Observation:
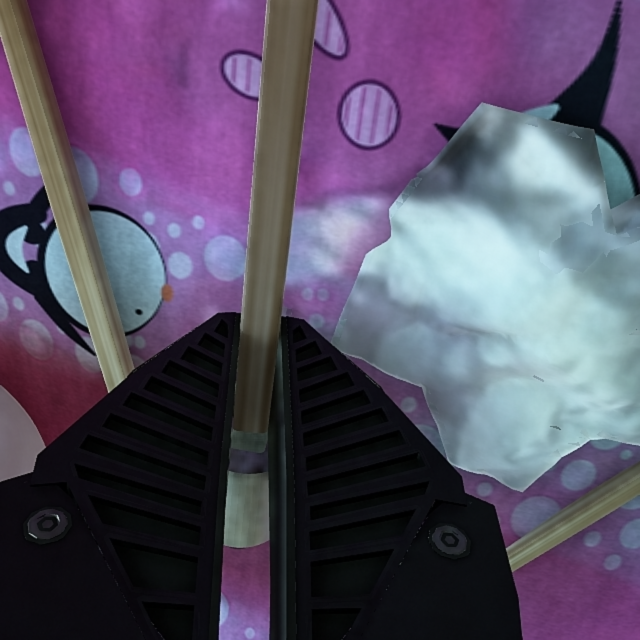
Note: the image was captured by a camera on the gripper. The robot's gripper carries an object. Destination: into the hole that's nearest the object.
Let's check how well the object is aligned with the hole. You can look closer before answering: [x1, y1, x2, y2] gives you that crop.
[170, 300, 350, 480]
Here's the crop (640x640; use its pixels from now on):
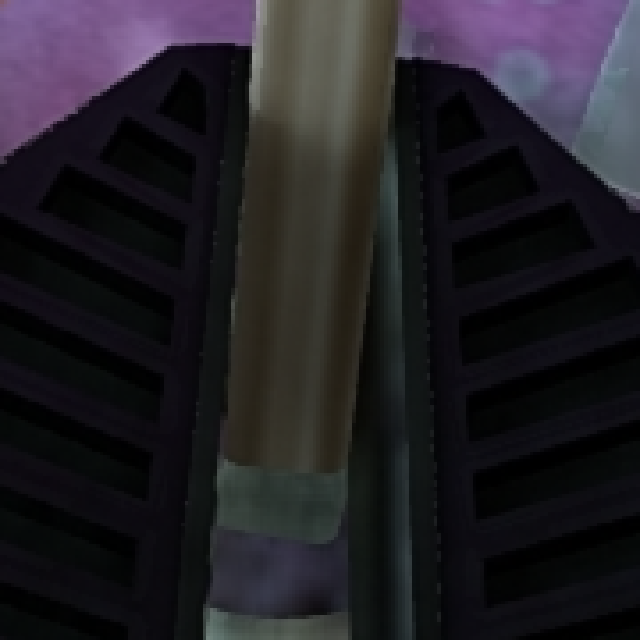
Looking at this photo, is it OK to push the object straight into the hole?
No. Turn the object 6° clockwise, as seen from its back end. Then push it straight in.
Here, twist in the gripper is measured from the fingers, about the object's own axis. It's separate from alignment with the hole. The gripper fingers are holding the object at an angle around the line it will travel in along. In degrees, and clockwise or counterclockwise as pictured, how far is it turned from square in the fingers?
4 degrees, clockwise
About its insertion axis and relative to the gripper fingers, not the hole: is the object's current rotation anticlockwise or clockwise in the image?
clockwise
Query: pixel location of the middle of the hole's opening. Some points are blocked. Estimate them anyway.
(276, 483)
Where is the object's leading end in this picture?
(285, 453)
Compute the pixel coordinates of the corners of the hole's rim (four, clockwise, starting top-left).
(220, 422), (359, 447), (334, 547), (189, 521)
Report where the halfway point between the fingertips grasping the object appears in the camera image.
(303, 272)
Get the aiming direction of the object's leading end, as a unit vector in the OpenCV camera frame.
[-0.13, 0.81, 0.57]
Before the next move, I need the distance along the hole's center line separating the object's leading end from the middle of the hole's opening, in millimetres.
2 mm
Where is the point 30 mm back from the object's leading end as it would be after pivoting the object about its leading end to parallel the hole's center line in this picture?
(332, 11)
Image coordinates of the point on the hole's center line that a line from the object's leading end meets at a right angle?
(279, 453)
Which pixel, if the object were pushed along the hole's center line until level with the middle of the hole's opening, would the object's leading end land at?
(282, 482)
